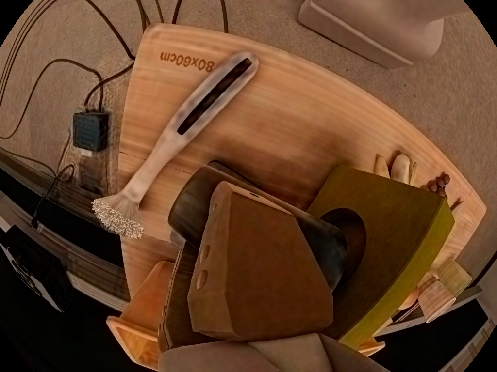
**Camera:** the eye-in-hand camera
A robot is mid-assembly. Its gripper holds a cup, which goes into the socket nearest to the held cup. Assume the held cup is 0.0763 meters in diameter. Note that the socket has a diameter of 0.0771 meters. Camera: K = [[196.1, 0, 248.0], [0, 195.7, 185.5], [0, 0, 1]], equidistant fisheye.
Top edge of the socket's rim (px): [345, 207]
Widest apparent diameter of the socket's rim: 92 px
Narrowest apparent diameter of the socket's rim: 61 px

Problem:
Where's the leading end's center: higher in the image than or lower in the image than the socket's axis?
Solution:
Lower

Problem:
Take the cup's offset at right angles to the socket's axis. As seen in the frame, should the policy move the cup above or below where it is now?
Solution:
Above
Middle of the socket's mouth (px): [327, 248]

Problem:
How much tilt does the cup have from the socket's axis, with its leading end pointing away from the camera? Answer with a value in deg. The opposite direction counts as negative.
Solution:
-7

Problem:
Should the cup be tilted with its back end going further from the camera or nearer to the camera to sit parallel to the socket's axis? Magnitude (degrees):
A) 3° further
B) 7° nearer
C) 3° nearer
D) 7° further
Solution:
B
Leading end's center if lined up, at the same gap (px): [318, 243]
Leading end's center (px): [310, 268]
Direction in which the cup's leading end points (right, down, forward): [0.84, 0.53, 0.10]
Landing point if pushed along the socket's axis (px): [320, 272]

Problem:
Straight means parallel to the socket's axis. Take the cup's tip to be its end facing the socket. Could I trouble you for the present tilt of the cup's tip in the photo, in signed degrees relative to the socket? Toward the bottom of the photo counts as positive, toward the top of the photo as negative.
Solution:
+3°
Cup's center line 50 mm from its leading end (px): [256, 238]

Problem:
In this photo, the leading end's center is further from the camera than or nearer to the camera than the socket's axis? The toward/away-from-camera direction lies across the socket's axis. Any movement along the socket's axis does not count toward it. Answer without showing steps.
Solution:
Nearer

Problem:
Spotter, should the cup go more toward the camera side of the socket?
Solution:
No
